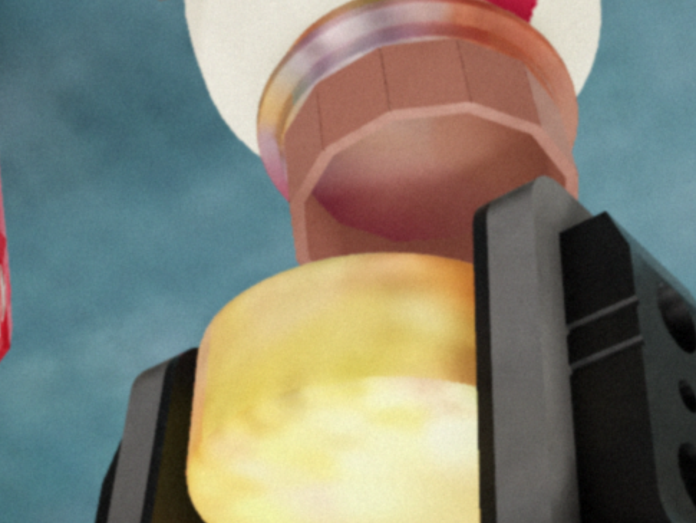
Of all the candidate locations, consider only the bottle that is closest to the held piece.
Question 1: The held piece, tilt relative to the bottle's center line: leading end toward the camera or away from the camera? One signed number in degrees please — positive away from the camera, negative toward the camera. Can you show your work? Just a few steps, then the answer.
Leading end at [390, 359]
10 mm back along its center line: [388, 444]
If it were straight, that would be at [401, 435]
The difference has a component of 7.8 px away from the camera
At about 6.72 px/mm, that's 7.8 / 6.72 = 1.2 mm
Its tail end leans asin(1.2 / 10) = 7° that way, so its leading end points toward the camera
So: -7

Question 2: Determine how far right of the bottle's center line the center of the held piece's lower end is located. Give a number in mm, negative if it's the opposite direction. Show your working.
Leading end at [390, 359], bottle at [435, 218]
Gap along the axis ≈ 21.2 mm
Pushed straight on, it lands at [369, 220]
Its miss has a component of 65.4 px left
Scale that way ≈ 8.89 px/mm
Offset = 65.4 / 8.89 = 7.4 mm
So: -7.4

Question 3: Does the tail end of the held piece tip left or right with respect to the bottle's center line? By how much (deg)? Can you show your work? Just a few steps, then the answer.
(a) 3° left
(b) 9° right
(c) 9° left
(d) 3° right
Leading end at [390, 359]
10 mm back along its center line: [388, 444]
If it were straight, that would be at [401, 435]
The difference has a component of 15.2 px left
At about 10.33 px/mm, that's 15.2 / 10.33 = 1.5 mm
Its tail end leans asin(1.5 / 10) = 9° that way, so its leading end points right
So: c

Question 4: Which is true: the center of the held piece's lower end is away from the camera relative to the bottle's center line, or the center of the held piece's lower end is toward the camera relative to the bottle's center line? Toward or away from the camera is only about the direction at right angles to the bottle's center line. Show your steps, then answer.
Leading end at [390, 359], bottle at [435, 218]
Gap along the axis ≈ 21.2 mm
Pushed straight on, it lands at [369, 220]
Its miss has a component of 9.7 px toward the camera
Scale that way ≈ 6.58 px/mm
Offset = 9.7 / 6.58 = 1.5 mm
So: Toward

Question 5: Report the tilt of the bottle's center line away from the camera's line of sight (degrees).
43

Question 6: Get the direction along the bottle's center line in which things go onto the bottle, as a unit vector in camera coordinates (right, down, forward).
[-0.11, -0.63, 0.77]

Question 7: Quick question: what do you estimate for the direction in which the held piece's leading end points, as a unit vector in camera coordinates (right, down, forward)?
[0.02, -0.73, 0.68]

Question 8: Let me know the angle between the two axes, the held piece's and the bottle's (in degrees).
11
